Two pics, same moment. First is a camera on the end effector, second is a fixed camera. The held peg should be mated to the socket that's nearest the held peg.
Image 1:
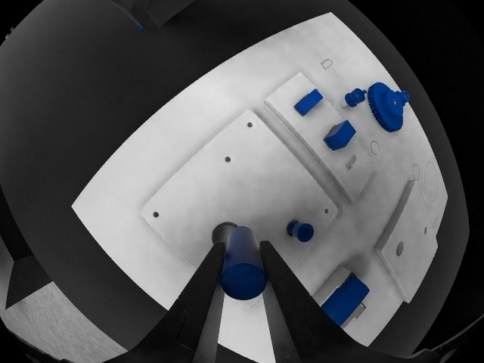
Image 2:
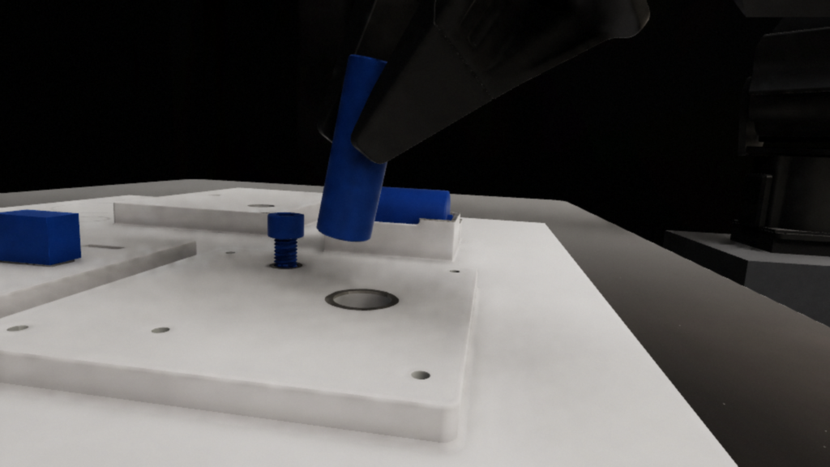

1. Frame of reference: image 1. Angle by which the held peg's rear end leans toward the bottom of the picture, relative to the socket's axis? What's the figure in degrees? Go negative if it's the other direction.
6
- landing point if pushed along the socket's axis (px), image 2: [342, 294]
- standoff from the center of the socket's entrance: 18.6 mm
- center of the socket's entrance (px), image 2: [362, 298]
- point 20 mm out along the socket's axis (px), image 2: [364, 231]
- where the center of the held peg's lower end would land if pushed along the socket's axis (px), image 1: [236, 232]
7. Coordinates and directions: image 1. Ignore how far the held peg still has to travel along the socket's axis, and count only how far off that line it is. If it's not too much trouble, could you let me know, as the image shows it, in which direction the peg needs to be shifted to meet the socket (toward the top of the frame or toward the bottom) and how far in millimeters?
Toward the bottom of the frame, 3.2 mm
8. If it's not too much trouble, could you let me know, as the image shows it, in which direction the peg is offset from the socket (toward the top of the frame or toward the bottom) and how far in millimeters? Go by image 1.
Toward the top of the frame, 3.2 mm
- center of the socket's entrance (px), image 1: [227, 237]
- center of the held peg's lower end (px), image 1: [241, 238]
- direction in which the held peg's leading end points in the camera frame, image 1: [-0.01, -0.04, 1.00]
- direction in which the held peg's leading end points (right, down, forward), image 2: [-0.23, 0.95, 0.23]
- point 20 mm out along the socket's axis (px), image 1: [231, 245]
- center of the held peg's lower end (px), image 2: [343, 233]
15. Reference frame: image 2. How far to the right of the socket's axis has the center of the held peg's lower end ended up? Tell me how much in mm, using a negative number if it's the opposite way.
-6.1
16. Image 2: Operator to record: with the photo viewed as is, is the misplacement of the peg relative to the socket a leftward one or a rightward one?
Leftward
